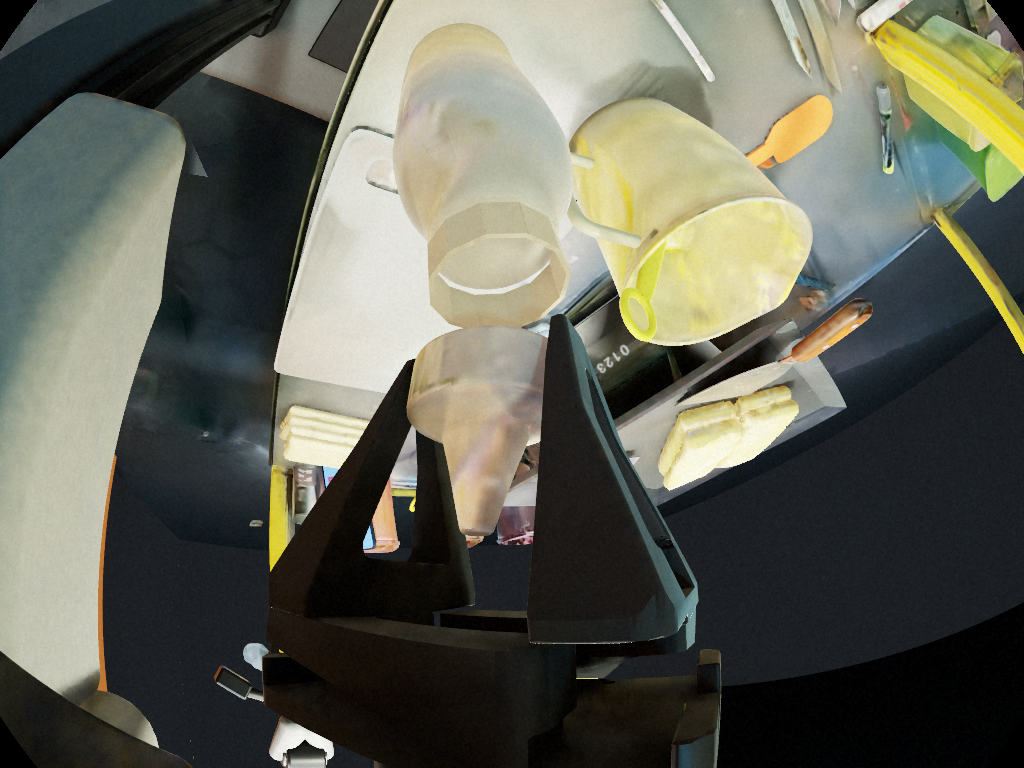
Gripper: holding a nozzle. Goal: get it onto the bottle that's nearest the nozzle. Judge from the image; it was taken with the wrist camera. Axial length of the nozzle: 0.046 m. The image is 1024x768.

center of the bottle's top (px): [500, 288]
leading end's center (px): [492, 369]
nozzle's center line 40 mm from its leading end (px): [486, 509]
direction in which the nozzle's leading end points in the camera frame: [0.01, -0.85, 0.52]
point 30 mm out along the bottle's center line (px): [518, 383]
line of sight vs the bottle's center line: 47°
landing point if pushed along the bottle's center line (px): [485, 328]
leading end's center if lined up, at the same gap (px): [508, 330]
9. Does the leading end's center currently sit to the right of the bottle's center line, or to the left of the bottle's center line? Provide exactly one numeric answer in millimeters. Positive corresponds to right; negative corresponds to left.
-5.9
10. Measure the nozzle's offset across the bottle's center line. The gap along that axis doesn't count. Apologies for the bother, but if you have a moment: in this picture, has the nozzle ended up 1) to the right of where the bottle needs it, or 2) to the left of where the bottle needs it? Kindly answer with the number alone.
2
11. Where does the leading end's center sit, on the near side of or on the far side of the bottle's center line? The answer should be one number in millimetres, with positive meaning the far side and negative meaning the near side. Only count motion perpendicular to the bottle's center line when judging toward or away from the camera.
16.6
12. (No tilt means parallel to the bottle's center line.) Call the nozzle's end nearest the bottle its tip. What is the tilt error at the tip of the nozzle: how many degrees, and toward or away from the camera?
2° away from the camera
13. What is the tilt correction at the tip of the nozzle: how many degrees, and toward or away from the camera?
2° toward the camera
